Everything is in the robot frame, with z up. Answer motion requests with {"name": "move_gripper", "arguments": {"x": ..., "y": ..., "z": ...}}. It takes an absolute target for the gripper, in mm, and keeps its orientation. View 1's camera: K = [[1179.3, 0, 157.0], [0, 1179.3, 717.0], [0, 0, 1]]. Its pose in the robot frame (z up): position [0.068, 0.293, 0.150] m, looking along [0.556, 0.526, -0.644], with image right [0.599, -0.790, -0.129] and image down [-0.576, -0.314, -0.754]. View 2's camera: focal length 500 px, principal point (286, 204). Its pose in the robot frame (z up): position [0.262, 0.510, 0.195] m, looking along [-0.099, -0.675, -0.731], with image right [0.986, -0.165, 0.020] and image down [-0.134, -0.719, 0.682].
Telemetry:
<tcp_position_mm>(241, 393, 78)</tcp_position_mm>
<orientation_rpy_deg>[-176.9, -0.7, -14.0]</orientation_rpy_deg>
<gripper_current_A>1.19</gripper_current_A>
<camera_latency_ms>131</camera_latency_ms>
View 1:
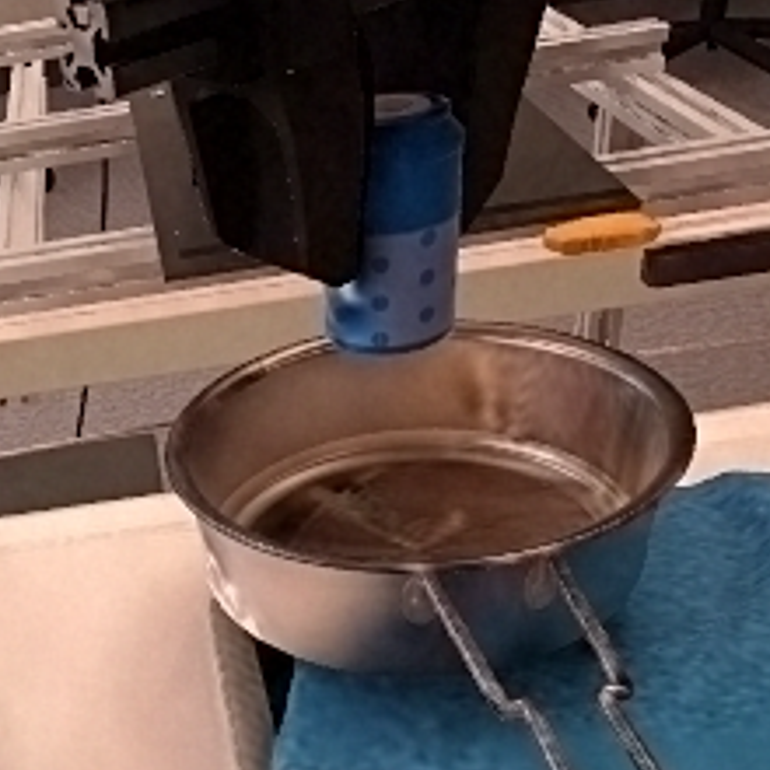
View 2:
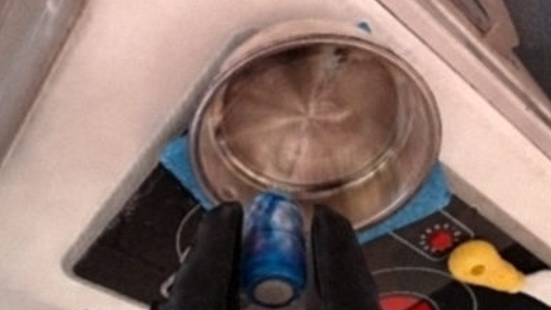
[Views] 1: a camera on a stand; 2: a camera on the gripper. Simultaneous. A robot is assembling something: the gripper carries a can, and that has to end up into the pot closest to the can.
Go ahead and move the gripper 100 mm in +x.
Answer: {"name": "move_gripper", "arguments": {"x": 341, "y": 393, "z": 78}}
